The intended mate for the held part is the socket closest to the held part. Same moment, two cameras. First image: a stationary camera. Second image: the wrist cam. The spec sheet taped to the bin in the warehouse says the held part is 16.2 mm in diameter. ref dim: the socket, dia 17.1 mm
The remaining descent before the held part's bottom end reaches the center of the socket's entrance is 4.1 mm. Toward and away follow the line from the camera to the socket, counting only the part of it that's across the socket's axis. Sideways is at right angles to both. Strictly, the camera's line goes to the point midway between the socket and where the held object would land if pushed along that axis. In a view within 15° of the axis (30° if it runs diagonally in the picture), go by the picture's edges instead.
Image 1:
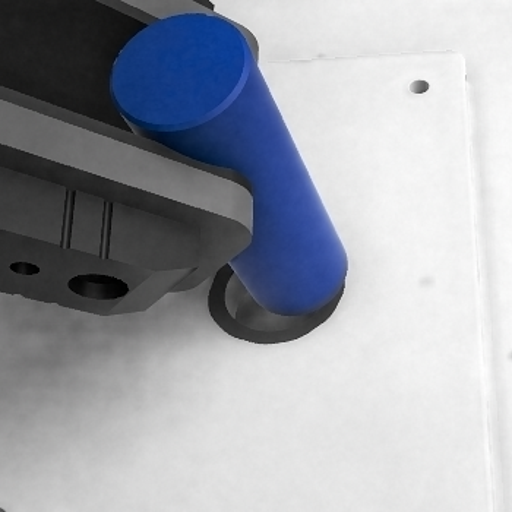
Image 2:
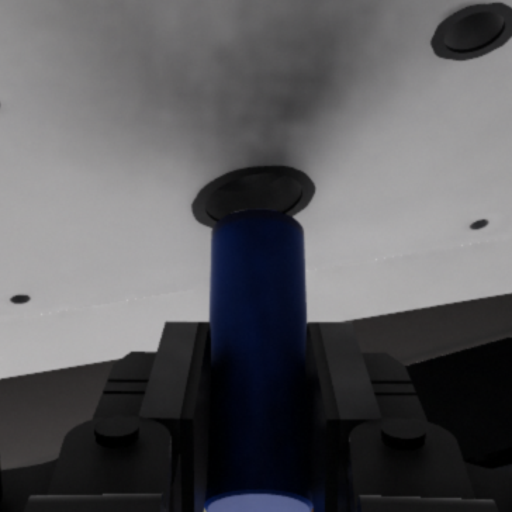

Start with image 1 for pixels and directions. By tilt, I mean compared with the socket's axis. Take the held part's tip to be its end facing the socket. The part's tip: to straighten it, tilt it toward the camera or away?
Toward, by 9°.
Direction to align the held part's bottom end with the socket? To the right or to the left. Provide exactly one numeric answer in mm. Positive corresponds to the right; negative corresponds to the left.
-4
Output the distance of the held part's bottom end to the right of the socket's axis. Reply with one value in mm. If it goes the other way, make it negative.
+4
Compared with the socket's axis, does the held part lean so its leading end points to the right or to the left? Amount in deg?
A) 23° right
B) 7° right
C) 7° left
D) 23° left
B
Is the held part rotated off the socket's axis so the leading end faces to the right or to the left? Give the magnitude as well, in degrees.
right, 7°
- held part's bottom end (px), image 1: [298, 270]
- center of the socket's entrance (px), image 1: [277, 287]
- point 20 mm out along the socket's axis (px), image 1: [247, 203]
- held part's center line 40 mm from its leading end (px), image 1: [206, 116]
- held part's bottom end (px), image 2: [257, 232]
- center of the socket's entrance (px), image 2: [254, 200]
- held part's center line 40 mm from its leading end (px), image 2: [258, 452]
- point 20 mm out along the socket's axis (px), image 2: [276, 304]
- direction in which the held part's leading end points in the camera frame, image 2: [0.01, -0.84, 0.54]
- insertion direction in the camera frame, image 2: [-0.17, -0.86, 0.47]
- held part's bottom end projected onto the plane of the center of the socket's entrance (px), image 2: [253, 212]
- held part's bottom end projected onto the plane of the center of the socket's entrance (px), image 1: [302, 286]
